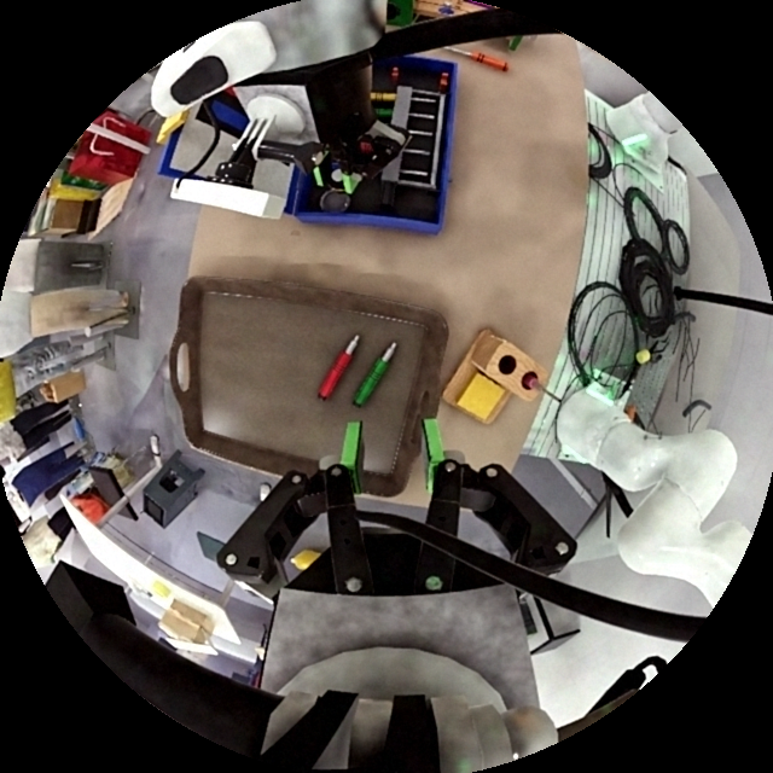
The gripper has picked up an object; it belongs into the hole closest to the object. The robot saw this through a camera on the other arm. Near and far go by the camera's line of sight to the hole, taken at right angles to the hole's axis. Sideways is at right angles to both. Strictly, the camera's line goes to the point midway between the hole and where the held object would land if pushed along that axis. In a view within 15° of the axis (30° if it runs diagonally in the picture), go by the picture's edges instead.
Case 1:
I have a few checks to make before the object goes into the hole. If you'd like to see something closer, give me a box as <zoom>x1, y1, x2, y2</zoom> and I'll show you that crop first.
<zoom>280, 130, 410, 260</zoom>
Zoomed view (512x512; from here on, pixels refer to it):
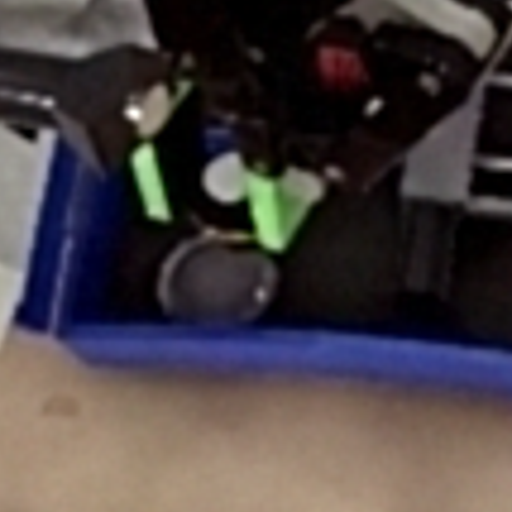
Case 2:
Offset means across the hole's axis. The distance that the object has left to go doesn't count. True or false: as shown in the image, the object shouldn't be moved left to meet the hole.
False
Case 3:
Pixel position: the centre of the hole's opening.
[216, 281]
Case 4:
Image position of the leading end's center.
[248, 211]
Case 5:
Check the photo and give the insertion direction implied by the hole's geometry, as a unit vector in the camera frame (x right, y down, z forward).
[0.01, -0.31, 0.95]
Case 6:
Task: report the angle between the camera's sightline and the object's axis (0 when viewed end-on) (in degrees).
27.2
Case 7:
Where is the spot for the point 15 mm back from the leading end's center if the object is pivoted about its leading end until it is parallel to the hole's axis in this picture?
[240, 190]
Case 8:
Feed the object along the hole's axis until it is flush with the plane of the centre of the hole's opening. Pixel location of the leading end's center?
[270, 261]
